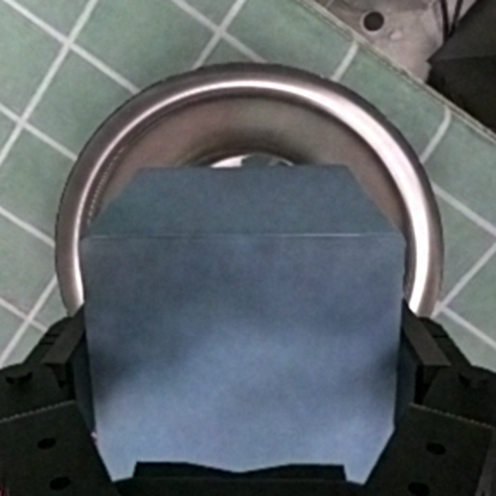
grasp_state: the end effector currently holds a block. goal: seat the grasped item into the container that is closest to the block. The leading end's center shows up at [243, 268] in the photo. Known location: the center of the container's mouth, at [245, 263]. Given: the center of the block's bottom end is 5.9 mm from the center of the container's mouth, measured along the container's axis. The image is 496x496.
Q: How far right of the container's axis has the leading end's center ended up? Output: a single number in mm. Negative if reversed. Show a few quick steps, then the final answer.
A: Leading end at [243, 268], container at [245, 263]
Gap along the axis ≈ 5.9 mm
Pushed straight in, it lands at [244, 262]
Its miss has a component of 1.8 px left
Scale that way ≈ 2.89 px/mm
Offset = 1.8 / 2.89 = 0.6 mm
=> -0.6
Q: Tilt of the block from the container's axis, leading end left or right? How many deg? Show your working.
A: Leading end at [243, 268]
50 mm back along its center line: [243, 344]
If it were straight, that would be at [240, 334]
The difference has a component of 3.0 px right
At about 3.98 px/mm, that's 3.0 / 3.98 = 0.8 mm
Its tail end leans asin(0.8 / 50) = 1° that way, so its leading end points left
=> 1° left
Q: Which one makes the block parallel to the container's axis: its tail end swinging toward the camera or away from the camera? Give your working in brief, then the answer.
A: If it were straight, the block would be seen about 19° from end-on
It's seen about 23° from end-on
Its tail end leans 23 - 19 = 4° away from the camera, so its leading end points toward the camera
=> Toward
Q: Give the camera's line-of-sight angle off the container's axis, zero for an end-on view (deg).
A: 19
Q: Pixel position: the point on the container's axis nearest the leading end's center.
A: [245, 268]
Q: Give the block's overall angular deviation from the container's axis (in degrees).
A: 3
